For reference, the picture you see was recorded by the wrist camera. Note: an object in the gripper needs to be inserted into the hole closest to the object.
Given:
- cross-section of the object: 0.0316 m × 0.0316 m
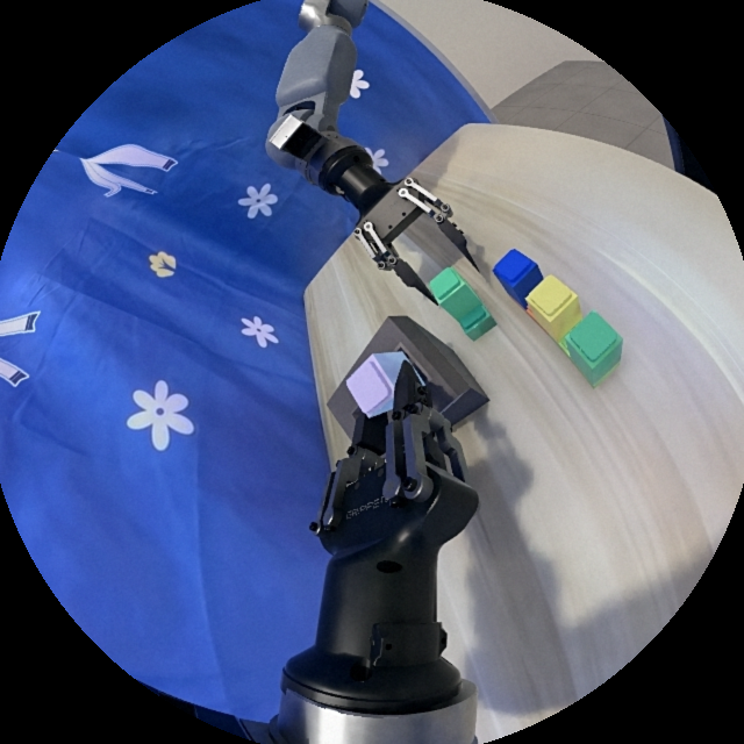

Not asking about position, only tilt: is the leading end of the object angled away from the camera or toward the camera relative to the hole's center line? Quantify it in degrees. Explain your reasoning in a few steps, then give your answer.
If it were straight, the object would be seen about 36° from end-on
It's seen about 32° from end-on
Its tail end leans 36 - 32 = 4° toward the camera, so its leading end points away from the camera
Answer: away, 4 degrees
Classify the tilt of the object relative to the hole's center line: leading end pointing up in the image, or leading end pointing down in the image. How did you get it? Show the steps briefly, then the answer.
Leading end at (400, 379)
30 mm back along its center line: (377, 385)
If it were straight, that would be at (376, 388)
The difference has a component of 2.4 px up in the image
At about 1.45 px/mm, that's 2.4 / 1.45 = 1.7 mm
Its tail end leans asin(1.7 / 30) = 3° that way, so its leading end points down in the image
Answer: down
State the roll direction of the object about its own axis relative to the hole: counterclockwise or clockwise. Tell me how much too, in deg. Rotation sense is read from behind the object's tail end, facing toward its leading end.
clockwise, 5 degrees
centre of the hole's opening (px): (401, 375)
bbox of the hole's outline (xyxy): [378, 346, 427, 404]
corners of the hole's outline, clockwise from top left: (400, 346), (427, 378), (402, 404), (378, 373)
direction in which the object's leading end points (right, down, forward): [0.61, -0.10, 0.79]
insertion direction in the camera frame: [0.64, -0.17, 0.75]
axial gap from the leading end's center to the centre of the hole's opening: 3.6 mm
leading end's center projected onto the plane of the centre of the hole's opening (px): (402, 378)
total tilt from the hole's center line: 5 degrees
